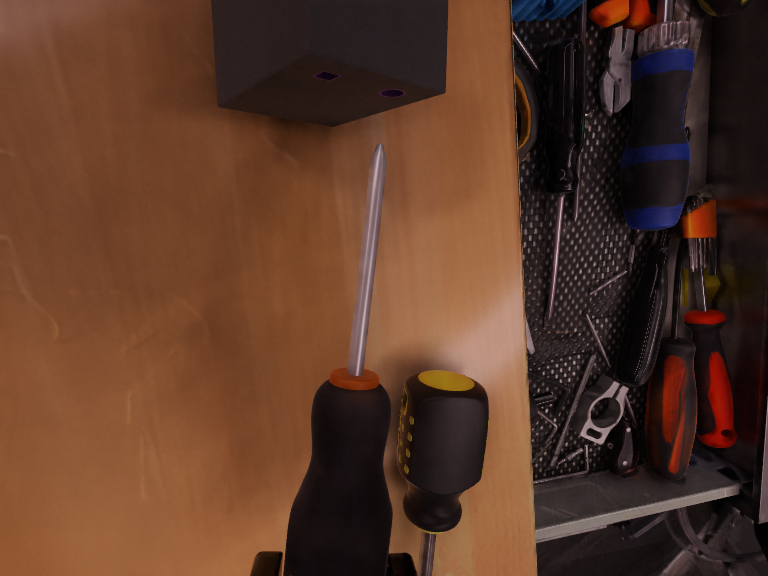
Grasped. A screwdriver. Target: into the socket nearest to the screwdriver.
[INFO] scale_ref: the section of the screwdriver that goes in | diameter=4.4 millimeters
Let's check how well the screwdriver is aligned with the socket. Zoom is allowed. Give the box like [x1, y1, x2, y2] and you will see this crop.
[290, 20, 520, 250]
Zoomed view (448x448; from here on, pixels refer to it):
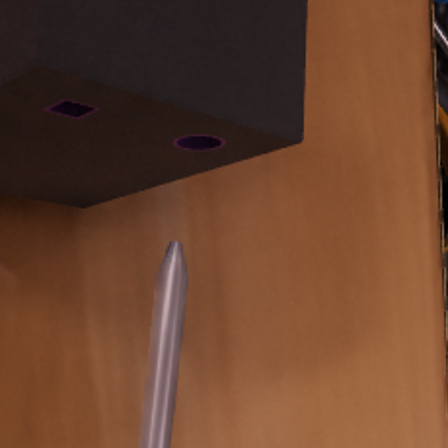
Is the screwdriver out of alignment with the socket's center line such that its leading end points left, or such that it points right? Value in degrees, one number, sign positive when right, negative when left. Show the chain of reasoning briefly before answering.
Leading end at (175, 242)
20 mm back along its center line: (160, 391)
If it were straight, that would be at (175, 392)
The difference has a component of 15.0 px left
At about 7.25 px/mm, that's 15.0 / 7.25 = 2.1 mm
Its tail end leans asin(2.1 / 20) = 6° that way, so its leading end points right
Final answer: +6
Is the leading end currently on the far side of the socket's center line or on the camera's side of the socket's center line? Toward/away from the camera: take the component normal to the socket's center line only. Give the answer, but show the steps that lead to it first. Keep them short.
Leading end at (175, 242), socket at (199, 143)
Gap along the axis ≈ 14.1 mm
Pushed straight in, it lands at (176, 130)
Its miss has a component of 12.1 px towards the camera
Scale that way ≈ 2.29 px/mm
Offset = 12.1 / 2.29 = 5.3 mm
Final answer: Camera's side
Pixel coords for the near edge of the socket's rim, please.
(199, 136)
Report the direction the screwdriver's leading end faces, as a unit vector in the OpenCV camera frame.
[0.11, -0.99, -0.06]
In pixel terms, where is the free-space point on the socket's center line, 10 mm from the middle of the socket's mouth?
(198, 218)
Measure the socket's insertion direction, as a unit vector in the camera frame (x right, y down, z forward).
[0.01, -0.99, -0.17]
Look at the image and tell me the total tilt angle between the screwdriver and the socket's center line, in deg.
9°
